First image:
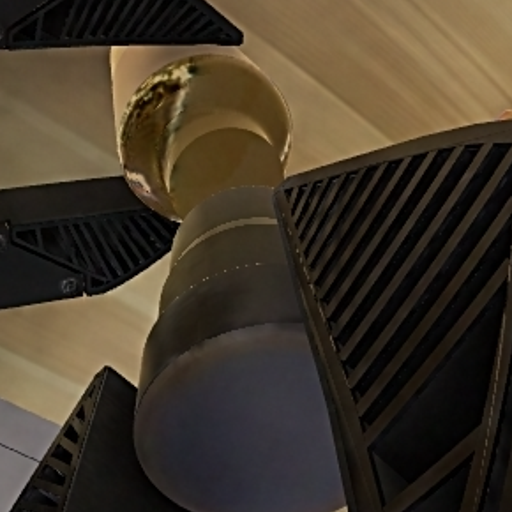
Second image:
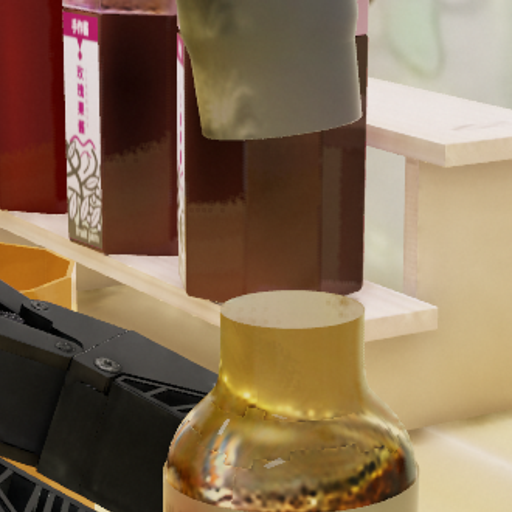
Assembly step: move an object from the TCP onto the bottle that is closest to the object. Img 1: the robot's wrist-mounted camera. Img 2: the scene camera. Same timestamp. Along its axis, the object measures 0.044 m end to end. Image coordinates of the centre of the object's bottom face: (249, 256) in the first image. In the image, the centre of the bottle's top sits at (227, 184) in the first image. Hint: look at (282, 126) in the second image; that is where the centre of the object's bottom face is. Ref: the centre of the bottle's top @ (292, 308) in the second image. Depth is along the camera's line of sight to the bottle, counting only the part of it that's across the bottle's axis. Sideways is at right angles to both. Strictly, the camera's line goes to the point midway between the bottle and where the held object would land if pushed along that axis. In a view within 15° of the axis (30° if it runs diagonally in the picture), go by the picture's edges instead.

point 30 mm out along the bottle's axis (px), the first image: (258, 247)
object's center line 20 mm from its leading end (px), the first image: (259, 321)
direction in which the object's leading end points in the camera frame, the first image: [-0.01, -0.51, 0.86]
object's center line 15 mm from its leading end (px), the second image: (271, 35)
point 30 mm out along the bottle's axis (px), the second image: (293, 135)
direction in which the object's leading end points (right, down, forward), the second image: [0.12, 0.96, 0.25]
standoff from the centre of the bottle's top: 32 mm
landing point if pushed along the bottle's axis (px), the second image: (281, 309)
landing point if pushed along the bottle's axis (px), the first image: (219, 188)
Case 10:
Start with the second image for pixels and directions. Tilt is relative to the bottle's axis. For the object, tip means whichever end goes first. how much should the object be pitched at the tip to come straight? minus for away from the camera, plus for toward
-2.4°
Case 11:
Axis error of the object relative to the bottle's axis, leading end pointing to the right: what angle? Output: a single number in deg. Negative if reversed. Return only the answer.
7.1
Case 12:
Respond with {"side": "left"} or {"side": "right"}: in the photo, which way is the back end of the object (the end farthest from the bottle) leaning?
{"side": "left"}
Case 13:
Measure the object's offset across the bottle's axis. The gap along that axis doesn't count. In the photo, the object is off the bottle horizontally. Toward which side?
The left side
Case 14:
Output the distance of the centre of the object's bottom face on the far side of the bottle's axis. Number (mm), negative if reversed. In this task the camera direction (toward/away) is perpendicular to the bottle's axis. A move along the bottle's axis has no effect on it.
0
